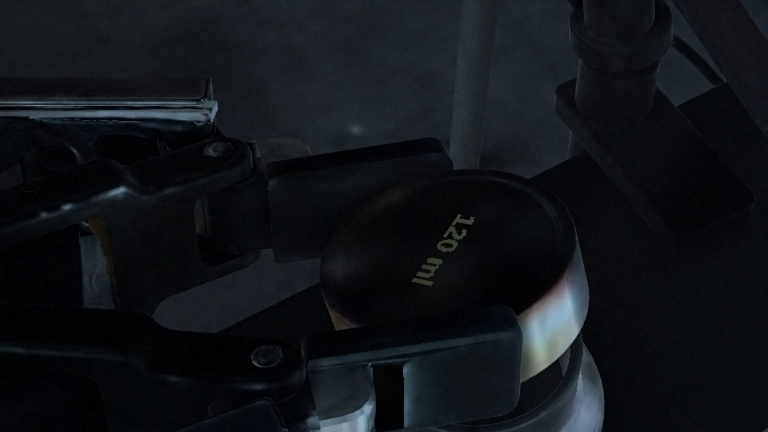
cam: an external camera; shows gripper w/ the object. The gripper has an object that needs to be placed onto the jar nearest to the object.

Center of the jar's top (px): [465, 334]
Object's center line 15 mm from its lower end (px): [446, 254]
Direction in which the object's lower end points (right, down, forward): [0.25, 0.74, 0.63]
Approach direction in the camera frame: [0.01, 0.62, 0.78]
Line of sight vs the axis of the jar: 34.0°
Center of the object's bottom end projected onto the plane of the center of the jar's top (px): [461, 335]
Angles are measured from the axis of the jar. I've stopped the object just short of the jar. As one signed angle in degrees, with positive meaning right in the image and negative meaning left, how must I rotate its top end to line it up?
14.5°
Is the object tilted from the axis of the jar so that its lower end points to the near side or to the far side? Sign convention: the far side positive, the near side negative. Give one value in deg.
-10.1
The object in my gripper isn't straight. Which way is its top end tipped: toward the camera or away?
Away from the camera.
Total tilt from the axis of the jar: 17.6°
